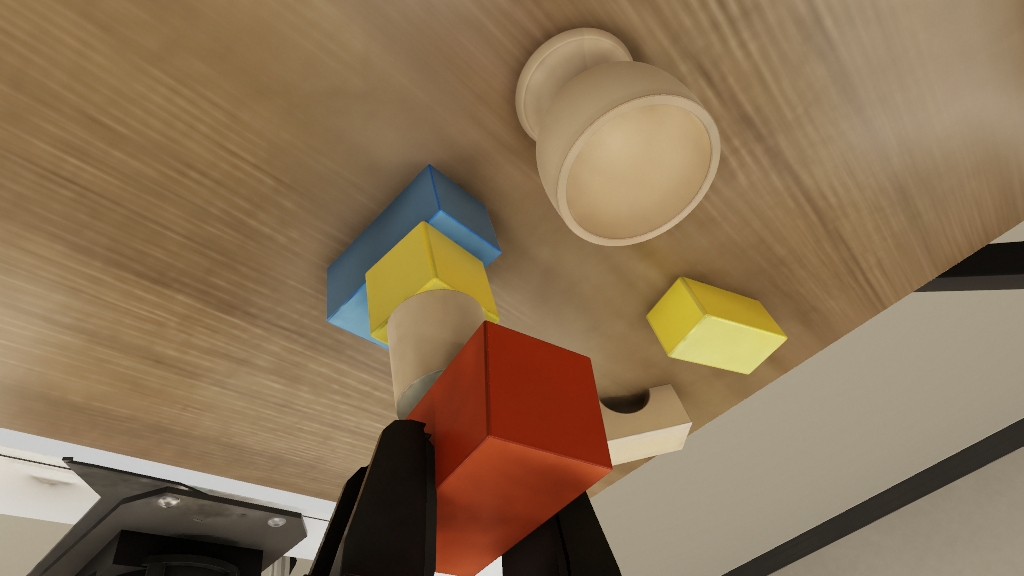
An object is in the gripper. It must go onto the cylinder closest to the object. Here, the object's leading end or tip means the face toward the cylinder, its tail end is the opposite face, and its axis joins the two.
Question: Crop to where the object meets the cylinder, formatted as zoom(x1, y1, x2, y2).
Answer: zoom(350, 216, 710, 576)
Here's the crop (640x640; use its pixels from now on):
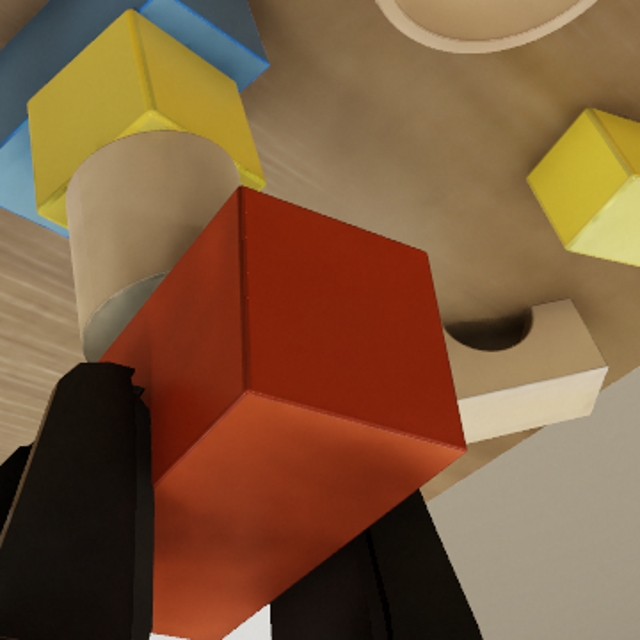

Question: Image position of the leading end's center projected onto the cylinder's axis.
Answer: (188, 368)

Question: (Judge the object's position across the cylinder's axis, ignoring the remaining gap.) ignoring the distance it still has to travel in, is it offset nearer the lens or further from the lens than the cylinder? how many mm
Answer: nearer the lens, 4.1 mm

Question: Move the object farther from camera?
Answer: Yes

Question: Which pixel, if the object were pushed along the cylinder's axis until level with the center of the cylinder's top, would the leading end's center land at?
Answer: (216, 308)

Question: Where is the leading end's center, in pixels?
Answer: (224, 343)

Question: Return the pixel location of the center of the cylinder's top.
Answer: (181, 333)

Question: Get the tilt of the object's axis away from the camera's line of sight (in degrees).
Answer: 55 degrees

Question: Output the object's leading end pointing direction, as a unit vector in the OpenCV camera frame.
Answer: [-0.07, -0.68, 0.73]

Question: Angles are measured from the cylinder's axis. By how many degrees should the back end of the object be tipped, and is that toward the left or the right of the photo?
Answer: 10°, toward the right.

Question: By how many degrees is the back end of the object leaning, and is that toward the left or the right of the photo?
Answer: 10°, toward the left.

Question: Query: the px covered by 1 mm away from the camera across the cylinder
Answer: 3.9

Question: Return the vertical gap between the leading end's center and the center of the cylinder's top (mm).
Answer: 6.4 mm
